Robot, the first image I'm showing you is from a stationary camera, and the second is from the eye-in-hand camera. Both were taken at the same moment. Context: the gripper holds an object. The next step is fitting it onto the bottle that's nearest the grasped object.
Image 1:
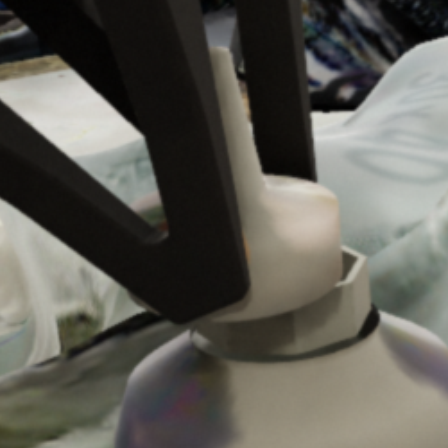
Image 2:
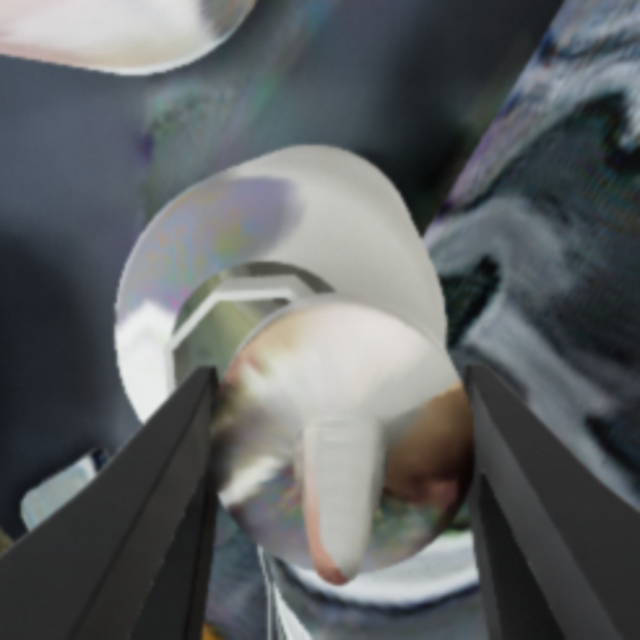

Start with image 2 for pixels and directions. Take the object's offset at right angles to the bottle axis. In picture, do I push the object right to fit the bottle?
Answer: No
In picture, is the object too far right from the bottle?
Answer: Yes
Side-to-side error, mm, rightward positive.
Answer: 13.8 mm
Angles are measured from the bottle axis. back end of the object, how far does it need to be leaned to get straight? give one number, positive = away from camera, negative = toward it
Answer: +2°
